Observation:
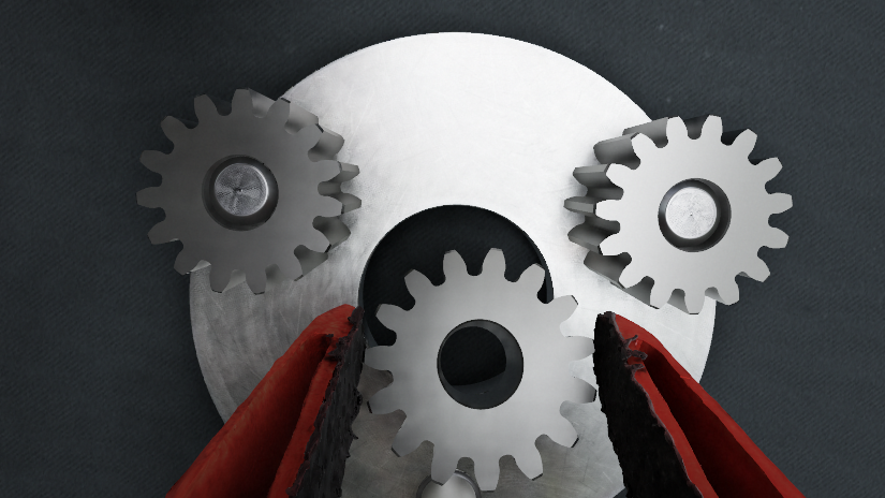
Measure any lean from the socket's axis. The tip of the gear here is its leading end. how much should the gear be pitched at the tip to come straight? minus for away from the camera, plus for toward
+18°
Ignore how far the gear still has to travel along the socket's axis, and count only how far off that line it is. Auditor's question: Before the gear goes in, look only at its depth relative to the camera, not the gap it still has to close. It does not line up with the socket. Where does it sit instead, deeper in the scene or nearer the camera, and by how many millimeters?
Deeper in the scene, 9 mm
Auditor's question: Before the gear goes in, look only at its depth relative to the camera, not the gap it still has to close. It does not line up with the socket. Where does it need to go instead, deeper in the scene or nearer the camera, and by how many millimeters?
Nearer the camera, 9 mm
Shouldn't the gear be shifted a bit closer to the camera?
Yes
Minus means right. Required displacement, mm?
1 mm
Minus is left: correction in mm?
-1 mm
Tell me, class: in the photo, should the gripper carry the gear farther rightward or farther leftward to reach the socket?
It should carry it farther leftward.
